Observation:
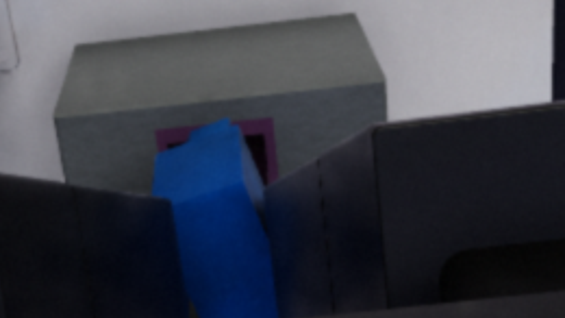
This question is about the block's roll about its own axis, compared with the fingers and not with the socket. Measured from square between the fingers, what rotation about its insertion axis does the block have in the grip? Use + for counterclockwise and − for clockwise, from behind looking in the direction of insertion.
14°
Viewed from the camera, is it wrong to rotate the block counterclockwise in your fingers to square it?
Yes
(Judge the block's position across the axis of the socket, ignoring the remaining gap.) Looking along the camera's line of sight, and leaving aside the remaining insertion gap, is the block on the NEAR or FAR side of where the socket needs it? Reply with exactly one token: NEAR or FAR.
NEAR
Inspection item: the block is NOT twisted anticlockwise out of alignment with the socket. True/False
False
